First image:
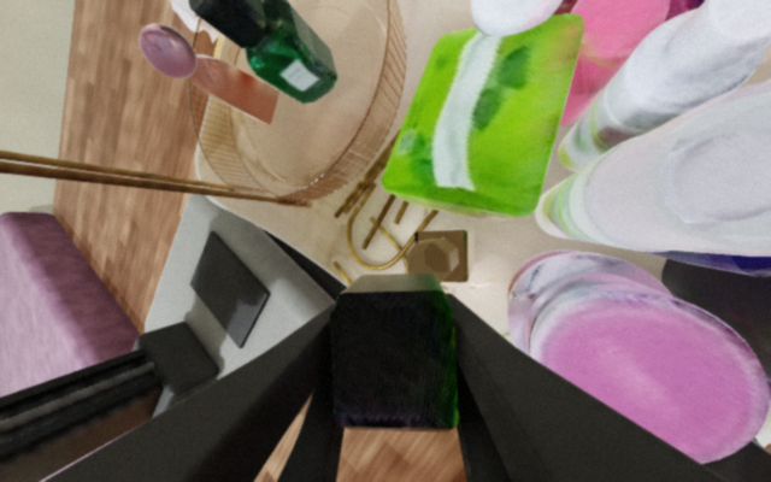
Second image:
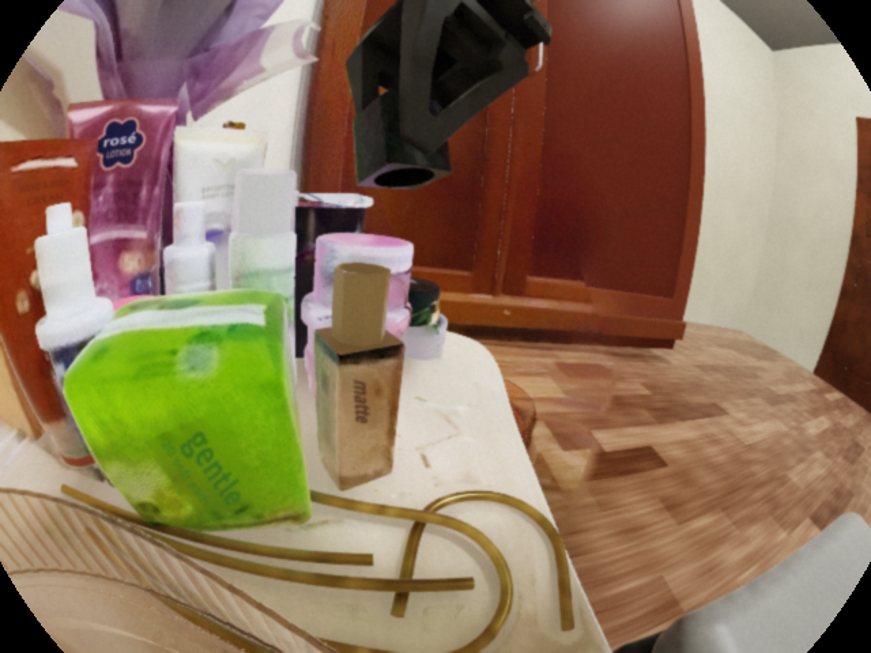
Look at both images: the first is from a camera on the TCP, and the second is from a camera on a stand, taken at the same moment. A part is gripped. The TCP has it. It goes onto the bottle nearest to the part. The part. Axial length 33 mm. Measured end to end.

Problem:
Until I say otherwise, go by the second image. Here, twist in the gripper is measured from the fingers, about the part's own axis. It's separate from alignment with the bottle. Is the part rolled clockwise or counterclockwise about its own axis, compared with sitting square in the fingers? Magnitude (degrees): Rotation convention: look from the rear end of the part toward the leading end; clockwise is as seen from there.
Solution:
clockwise, 1 degree
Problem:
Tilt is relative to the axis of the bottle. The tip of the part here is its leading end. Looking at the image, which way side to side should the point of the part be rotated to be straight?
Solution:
Left
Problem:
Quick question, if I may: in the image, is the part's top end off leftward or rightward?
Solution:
It is off 12° leftward.
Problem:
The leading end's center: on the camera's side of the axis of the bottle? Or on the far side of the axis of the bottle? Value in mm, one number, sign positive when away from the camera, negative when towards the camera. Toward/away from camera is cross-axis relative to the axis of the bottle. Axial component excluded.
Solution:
6
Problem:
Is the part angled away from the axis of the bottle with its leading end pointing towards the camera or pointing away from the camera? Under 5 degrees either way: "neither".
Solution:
towards
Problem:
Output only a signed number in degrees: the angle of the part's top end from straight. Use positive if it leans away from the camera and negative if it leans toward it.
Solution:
15
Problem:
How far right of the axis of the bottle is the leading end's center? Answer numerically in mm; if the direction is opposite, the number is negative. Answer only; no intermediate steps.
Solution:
13
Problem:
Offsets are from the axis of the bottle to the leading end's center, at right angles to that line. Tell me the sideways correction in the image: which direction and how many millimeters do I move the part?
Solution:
Left, 13 mm
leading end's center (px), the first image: [398, 317]
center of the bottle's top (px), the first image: [427, 263]
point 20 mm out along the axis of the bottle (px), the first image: [415, 269]
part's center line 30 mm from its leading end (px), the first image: [393, 359]
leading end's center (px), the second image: [404, 178]
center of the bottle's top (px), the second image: [362, 268]
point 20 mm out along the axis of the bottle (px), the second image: [367, 219]
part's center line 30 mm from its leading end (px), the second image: [397, 115]
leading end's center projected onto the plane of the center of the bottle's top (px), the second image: [393, 267]
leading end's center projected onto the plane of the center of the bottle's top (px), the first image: [425, 291]
